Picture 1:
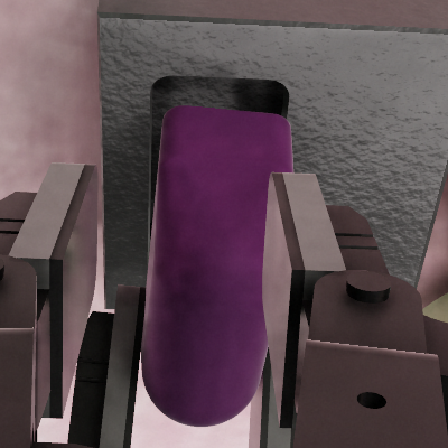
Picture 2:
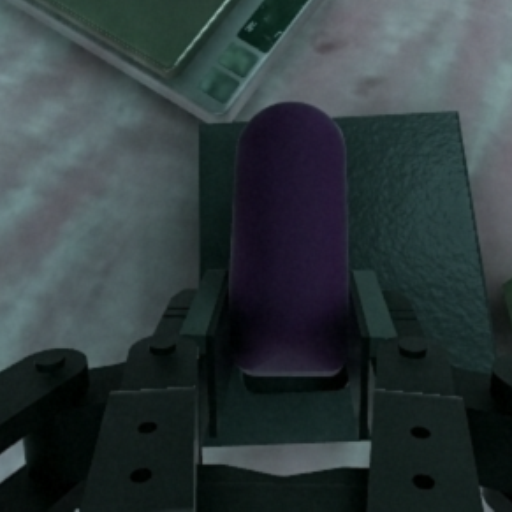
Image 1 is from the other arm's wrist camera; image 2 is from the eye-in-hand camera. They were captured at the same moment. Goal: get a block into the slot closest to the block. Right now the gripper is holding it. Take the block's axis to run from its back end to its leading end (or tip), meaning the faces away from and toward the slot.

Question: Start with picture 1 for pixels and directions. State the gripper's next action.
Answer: Roll the block 3° counterclockwise, as seen from its back end. Shift the block 0.0018 m away from the camera. Then push it straight in.

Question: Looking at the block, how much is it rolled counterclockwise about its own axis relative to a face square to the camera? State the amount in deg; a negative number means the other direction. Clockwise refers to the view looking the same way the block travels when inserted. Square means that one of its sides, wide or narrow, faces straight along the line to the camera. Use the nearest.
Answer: -5
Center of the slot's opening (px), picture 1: (213, 189)
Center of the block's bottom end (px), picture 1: (213, 215)
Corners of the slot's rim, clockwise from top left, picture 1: (150, 74), (291, 80), (265, 285), (147, 280)
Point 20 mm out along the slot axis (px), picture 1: (212, 250)
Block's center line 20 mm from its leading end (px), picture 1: (211, 280)
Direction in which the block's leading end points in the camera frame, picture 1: [0.03, -0.64, 0.77]
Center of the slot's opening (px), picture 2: (291, 270)
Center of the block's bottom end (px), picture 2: (291, 255)
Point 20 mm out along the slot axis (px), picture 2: (291, 252)
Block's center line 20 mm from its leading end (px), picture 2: (290, 233)
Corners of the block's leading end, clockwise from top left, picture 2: (244, 148), (339, 148), (344, 377), (236, 375)
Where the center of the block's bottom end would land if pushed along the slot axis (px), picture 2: (291, 264)
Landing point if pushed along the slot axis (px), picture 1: (213, 183)
